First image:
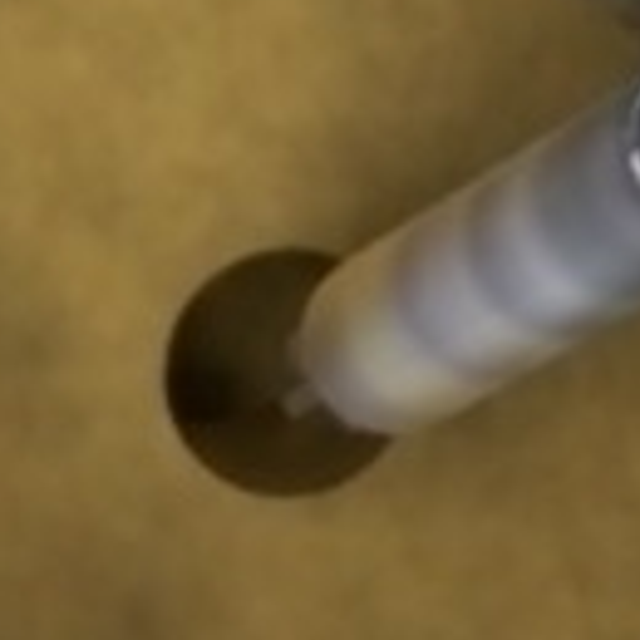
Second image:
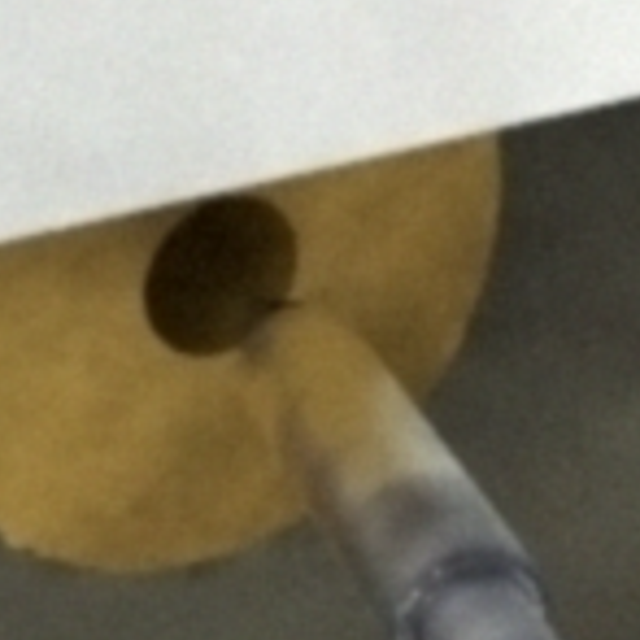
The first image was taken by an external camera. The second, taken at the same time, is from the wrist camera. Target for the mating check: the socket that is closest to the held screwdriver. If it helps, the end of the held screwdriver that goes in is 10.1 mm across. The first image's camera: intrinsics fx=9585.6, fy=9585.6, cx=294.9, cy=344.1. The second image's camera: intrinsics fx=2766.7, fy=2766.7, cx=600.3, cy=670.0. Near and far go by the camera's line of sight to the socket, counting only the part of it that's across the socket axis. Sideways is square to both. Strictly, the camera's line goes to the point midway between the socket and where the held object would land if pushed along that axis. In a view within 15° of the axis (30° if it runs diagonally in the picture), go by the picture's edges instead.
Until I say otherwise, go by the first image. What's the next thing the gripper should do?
Swing the held screwdriver's back end 10.6 deg left and 19.7 deg down in the image, pivoting on its leading end. Then slide it straight in.
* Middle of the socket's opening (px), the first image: [288, 373]
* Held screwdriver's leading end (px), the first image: [301, 395]
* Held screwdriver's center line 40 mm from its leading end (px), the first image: [566, 240]
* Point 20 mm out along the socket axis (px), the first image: [353, 427]
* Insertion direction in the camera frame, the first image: [-0.17, -0.14, 0.97]
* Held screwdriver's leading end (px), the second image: [265, 313]
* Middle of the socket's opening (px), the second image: [222, 276]
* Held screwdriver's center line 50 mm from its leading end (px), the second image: [429, 553]
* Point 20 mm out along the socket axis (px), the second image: [357, 391]
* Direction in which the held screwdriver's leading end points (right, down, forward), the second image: [-0.31, -0.41, 0.86]
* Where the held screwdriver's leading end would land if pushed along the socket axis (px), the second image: [225, 280]
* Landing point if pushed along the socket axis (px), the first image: [282, 379]
